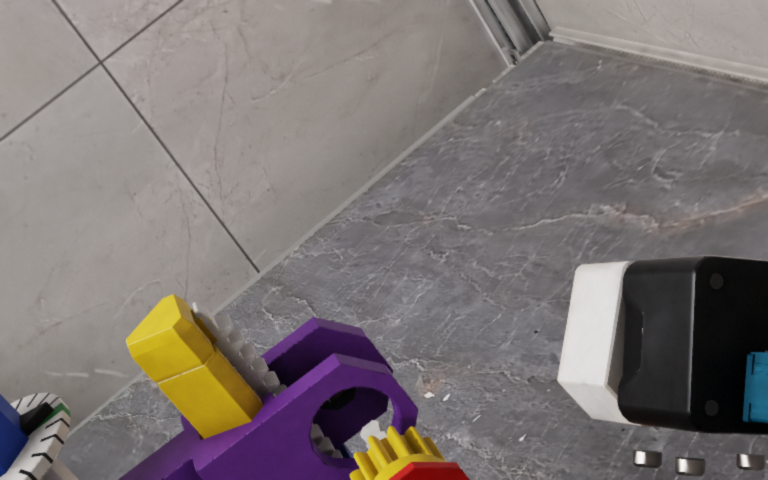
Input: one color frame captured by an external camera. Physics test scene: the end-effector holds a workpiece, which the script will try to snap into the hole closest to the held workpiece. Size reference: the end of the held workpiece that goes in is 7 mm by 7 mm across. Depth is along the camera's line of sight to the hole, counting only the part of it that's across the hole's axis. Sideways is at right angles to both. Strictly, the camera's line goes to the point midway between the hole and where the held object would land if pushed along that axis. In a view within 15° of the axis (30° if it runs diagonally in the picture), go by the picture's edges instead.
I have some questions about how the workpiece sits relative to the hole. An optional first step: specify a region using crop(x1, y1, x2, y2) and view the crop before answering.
crop(240, 300, 420, 480)
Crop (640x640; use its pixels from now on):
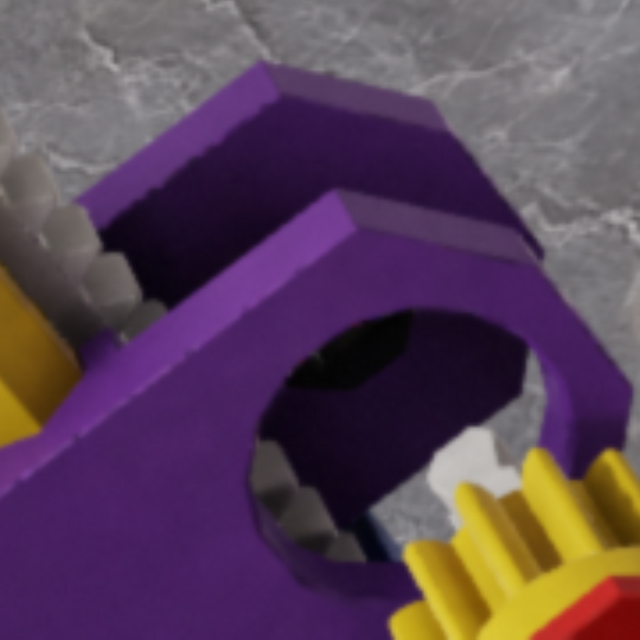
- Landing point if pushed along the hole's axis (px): [371, 287]
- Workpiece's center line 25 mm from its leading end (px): [555, 603]
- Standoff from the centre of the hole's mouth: 32.6 mm
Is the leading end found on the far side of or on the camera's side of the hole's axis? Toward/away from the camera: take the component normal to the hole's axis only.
Camera's side
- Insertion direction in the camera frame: [-0.28, -0.35, 0.89]
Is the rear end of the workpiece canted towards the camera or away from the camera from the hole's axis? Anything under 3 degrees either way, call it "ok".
ok
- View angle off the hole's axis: 31 degrees
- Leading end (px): [465, 456]
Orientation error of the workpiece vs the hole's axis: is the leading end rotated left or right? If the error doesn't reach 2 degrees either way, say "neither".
neither
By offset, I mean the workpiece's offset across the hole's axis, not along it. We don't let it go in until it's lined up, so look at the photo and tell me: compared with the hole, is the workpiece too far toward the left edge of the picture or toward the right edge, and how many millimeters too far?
Toward the right edge, 4.3 mm
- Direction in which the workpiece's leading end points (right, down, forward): [-0.30, -0.36, 0.88]
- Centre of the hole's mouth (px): [333, 316]
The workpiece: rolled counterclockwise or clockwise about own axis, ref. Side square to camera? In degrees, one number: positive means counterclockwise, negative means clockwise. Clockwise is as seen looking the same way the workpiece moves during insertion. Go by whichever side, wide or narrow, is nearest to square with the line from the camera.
7
